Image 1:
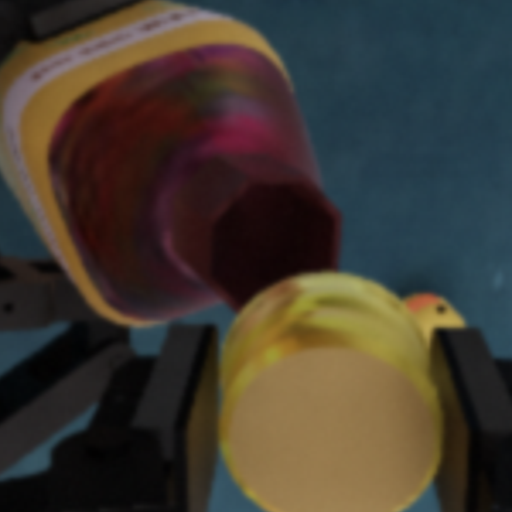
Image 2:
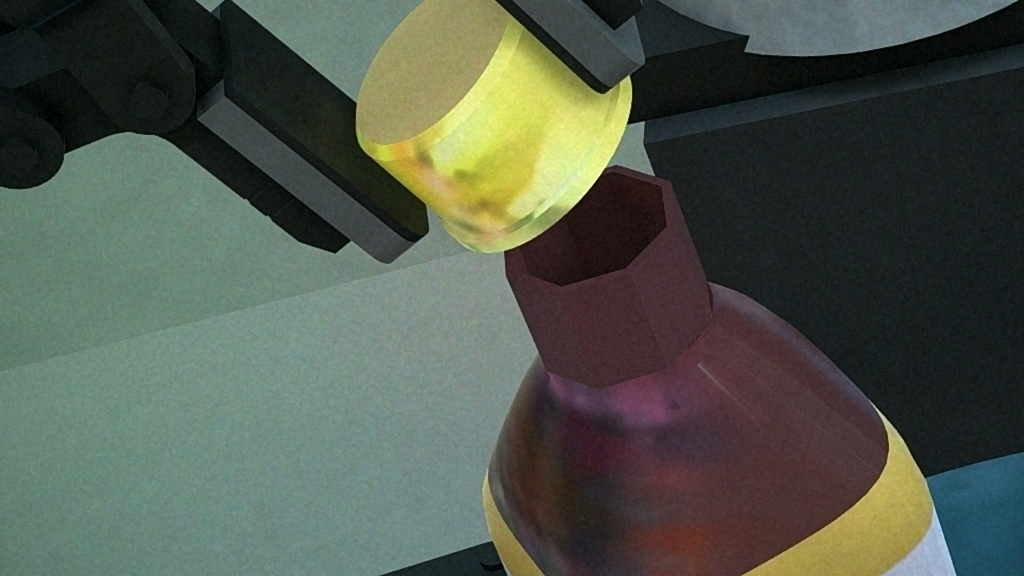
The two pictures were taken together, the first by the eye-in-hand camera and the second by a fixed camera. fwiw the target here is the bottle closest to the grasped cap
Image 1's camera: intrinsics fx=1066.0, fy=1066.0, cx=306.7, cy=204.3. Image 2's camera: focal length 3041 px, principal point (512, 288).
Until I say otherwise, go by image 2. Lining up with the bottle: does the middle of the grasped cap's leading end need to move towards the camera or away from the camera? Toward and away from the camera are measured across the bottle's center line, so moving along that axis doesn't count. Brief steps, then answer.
Image 2: leading end at (541, 153), bottle at (587, 227)
Image 1: leading end at (325, 368), bottle at (273, 246)
Let g be the gap along the axis, d the offset away from image 2's camera, and s the offset to the right in image 2
s ≈ -2.2 mm
In image 2 it looks 11.8 mm out along the axis: 0.8 g + 0.61 d = 11.8
In image 1 it looks 18.1 mm out along the axis: 0.46 g - 0.64 d + 0.61 s = 18.1
Solving: g = 24.5 mm, d = -12.8 mm
So: Away
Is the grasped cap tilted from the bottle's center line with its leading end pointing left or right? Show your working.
Leading end at (541, 153)
20 mm back along its center line: (444, 70)
If it were straight, that would be at (496, 39)
The difference has a component of 59.7 px left
At about 7.51 px/mm, that's 59.7 / 7.51 = 7.9 mm
Its rear end leans asin(7.9 / 20) = 23° that way, so its leading end points right
So: Right
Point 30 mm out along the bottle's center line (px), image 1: (347, 301)
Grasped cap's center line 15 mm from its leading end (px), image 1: (327, 412)
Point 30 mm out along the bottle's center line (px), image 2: (524, 67)
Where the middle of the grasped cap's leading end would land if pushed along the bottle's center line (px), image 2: (593, 283)
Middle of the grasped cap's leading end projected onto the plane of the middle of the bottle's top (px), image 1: (269, 316)
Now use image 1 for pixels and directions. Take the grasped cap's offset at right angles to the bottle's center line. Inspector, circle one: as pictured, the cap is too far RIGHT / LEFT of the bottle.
Left
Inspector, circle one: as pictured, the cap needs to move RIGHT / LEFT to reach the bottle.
Right
